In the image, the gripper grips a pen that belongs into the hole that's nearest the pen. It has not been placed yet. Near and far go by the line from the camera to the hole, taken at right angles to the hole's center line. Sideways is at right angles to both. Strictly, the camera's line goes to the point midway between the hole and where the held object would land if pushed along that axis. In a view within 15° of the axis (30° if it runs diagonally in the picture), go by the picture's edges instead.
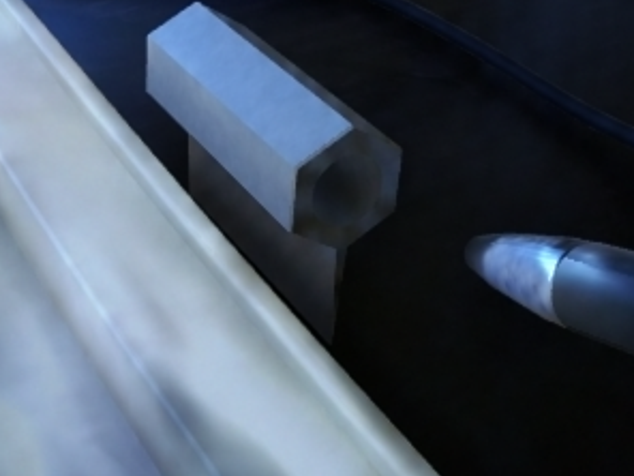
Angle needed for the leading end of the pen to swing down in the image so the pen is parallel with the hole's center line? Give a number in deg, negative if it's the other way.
-11
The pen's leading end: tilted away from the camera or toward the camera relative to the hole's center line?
away
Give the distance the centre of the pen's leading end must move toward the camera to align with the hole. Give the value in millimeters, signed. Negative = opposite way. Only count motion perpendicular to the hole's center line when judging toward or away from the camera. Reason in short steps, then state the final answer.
Leading end at (479, 253), hole at (347, 191)
Gap along the axis ≈ 16.0 mm
Pushed straight in, it lands at (404, 191)
Its miss has a component of 43.0 px away from the camera
Scale that way ≈ 5.92 px/mm
Offset = 43.0 / 5.92 = 7.3 mm
Final answer: 7.3
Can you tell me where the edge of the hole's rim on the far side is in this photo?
(370, 209)
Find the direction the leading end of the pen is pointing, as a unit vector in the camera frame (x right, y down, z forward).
[-0.42, -0.10, 0.90]
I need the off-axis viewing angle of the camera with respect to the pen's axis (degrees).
31
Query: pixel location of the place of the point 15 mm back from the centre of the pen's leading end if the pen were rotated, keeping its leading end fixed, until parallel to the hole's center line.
(562, 321)
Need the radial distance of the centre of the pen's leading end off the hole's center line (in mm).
8.5
